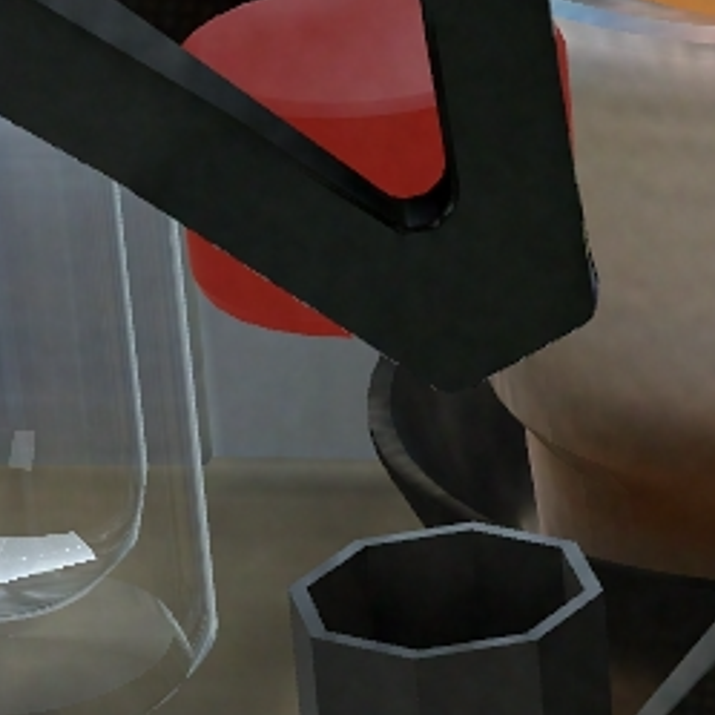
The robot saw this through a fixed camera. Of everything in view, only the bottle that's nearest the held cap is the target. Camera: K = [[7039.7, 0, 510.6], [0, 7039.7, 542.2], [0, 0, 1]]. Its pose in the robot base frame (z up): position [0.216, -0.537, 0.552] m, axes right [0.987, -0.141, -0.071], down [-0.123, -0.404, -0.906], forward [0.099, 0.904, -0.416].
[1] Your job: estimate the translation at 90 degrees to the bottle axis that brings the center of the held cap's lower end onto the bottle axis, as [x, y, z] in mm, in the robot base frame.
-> [2.5, 0.1, 0.0]

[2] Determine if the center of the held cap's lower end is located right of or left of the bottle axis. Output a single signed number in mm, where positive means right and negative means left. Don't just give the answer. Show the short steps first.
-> Leading end at (387, 267), bottle at (444, 588)
Gap along the axis ≈ 29.3 mm
Pushed straight on, it lands at (414, 593)
Its miss has a component of 30.0 px left
Scale that way ≈ 12.02 px/mm
Offset = 30.0 / 12.02 = 2.5 mm
So: -2.5

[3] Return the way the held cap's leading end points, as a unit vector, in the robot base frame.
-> [0.01, 0.01, -1.00]

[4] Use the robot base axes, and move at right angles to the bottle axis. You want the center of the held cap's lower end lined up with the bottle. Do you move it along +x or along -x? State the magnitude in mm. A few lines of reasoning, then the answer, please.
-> Move right ≈ 2.5 mm, along [1.00, -0.10, 0.00]
Move farther from the camera ≈ 0.4 mm, along [0.10, 1.00, 0.00]
x: 2.5 × 1.0 + 0.4 × 0.1 = 2.5 mm
So: 2.5 mm +x

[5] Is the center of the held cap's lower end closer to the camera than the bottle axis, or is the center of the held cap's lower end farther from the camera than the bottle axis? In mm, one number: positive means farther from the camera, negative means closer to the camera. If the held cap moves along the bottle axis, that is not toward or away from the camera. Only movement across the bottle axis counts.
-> -0.4

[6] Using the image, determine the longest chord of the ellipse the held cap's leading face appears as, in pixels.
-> 386

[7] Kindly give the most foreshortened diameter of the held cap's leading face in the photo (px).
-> 150

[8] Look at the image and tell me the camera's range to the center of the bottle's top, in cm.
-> 58.6 cm

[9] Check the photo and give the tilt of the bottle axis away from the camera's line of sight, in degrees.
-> 65

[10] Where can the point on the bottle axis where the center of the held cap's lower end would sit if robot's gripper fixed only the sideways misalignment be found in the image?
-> (417, 263)
